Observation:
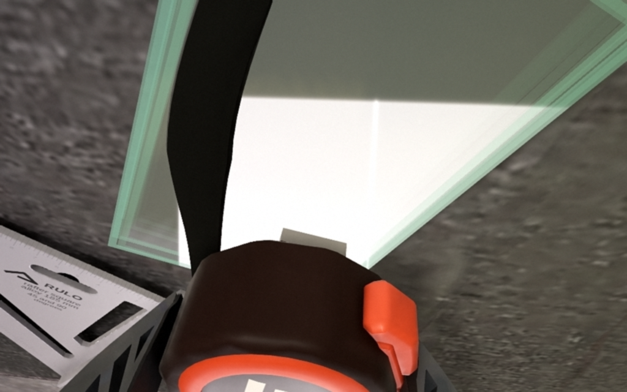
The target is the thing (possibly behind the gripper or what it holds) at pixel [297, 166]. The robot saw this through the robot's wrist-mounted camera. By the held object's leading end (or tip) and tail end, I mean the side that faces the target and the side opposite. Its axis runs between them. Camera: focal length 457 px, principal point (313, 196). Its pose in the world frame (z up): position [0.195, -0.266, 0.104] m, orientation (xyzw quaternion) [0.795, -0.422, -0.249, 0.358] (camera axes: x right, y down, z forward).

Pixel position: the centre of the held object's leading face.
(258, 213)
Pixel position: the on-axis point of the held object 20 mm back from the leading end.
(242, 275)
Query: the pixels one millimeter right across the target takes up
3.7
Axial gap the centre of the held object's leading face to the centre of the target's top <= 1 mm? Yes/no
no
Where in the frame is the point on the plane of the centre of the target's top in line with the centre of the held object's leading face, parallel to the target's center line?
(266, 176)
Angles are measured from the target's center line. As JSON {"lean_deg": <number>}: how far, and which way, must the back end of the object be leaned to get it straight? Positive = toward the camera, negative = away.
{"lean_deg": -7.0}
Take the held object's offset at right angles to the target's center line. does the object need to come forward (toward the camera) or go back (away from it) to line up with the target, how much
forward, 6.6 mm
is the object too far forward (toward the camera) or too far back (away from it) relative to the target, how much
too far back, 6.6 mm
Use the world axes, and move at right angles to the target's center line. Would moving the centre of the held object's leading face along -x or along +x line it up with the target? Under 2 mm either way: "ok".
+x
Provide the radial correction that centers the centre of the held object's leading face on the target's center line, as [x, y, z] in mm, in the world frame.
[9.0, -4.9, 0.0]
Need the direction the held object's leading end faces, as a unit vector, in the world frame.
[-0.10, -0.07, -0.99]
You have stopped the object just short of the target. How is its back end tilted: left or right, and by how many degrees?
Left, 1.8°
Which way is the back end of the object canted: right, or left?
It's canted left.
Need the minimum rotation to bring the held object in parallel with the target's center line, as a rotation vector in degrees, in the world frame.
[4, -6, 0]
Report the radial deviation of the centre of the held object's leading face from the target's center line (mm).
10.2
